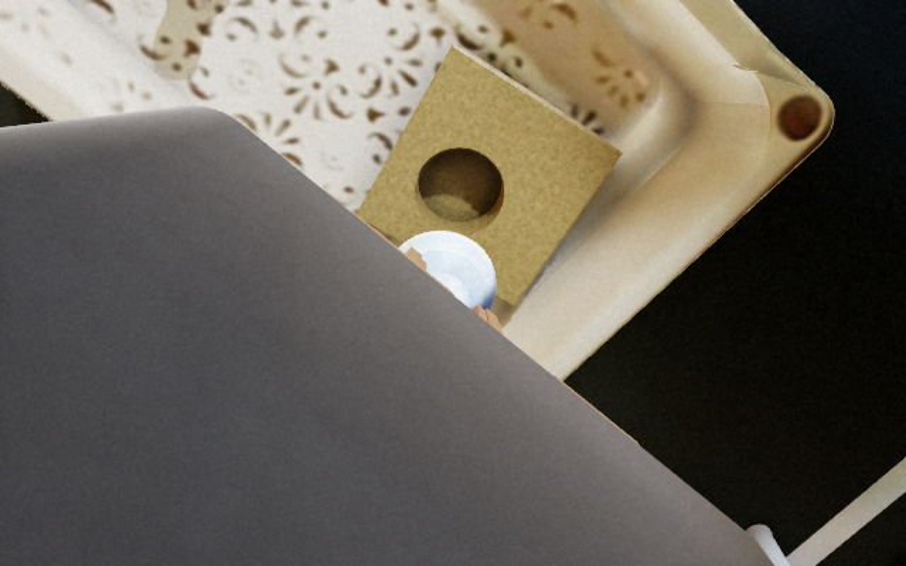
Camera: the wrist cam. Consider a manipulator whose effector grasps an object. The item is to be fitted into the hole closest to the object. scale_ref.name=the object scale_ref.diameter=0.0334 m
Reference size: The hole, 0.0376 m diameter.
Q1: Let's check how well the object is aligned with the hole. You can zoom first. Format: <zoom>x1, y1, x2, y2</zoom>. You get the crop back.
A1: <zoom>320, 70, 650, 400</zoom>
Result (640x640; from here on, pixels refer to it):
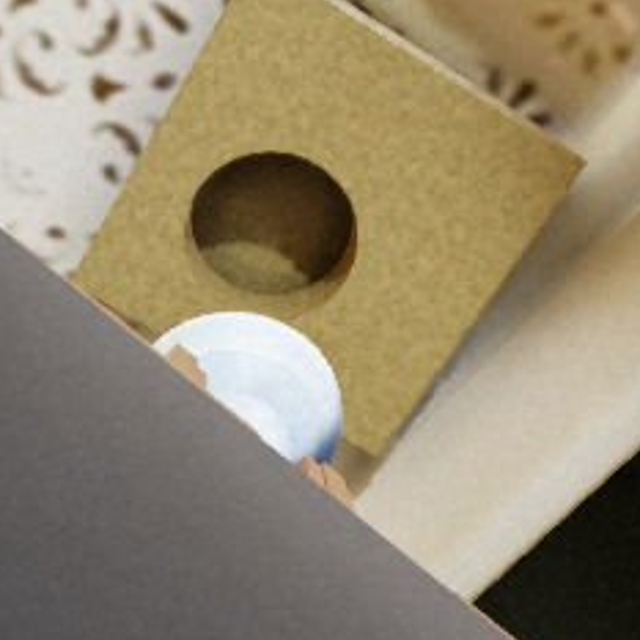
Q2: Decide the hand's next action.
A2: Shift the object 4.3 mm right and 7.4 mm up in the image. Then push it straight in.
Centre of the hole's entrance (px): (270, 238)
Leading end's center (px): (234, 413)
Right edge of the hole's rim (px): (358, 239)
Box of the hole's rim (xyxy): [183, 151, 357, 321]
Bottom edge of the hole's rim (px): (270, 322)
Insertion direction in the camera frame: [0.02, -0.37, 0.93]
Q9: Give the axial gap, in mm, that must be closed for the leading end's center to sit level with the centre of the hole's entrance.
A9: Hard to tell from nearly end-on: about 58 to 87 mm. A side view would settle it.
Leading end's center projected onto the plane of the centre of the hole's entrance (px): (250, 271)
